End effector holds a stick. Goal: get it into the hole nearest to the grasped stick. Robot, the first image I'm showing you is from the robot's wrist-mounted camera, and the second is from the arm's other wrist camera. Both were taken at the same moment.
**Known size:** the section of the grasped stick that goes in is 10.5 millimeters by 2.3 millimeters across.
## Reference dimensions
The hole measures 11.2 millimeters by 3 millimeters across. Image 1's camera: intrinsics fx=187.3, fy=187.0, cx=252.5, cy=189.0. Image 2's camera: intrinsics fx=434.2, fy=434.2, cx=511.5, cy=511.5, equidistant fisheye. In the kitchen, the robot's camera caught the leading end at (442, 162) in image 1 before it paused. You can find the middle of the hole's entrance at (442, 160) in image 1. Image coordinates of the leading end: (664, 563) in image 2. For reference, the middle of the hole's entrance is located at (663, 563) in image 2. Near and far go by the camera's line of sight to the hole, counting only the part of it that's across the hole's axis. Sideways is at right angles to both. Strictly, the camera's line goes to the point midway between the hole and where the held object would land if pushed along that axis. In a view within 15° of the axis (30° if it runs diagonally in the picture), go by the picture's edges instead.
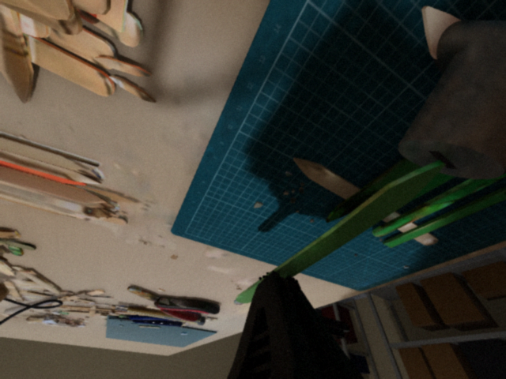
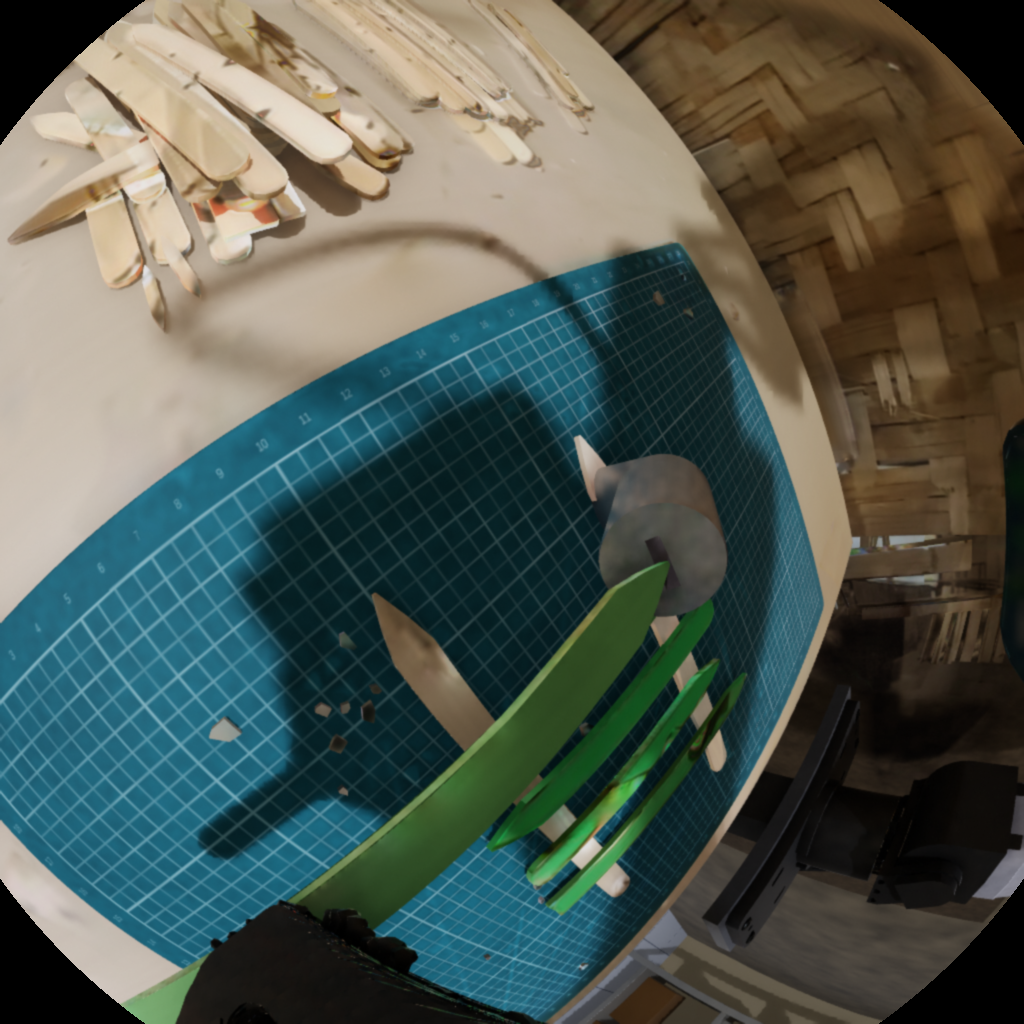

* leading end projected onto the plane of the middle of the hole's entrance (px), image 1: (444, 159)
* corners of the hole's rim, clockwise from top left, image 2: (644, 540), (659, 535), (680, 585), (666, 590)
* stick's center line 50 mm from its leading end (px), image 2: (467, 790)
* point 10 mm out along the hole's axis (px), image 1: (423, 189)
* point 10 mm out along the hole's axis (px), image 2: (661, 594)
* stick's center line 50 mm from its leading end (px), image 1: (319, 246)
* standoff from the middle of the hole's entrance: 1 mm
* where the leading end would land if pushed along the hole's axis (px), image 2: (665, 561)
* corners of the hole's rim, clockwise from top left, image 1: (427, 150), (439, 151), (458, 169), (446, 167)
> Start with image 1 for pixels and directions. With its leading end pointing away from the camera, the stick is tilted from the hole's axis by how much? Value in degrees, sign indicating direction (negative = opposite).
-15
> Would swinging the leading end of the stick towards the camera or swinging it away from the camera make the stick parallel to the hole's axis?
away
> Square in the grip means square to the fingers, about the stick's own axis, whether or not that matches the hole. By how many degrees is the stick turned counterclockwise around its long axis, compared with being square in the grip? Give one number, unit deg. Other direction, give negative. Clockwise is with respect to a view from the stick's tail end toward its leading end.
2
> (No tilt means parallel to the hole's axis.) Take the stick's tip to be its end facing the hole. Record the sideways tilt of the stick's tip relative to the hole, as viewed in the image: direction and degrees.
Right, 22°
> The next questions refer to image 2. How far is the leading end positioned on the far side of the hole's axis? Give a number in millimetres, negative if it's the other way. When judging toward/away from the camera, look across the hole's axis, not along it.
-1
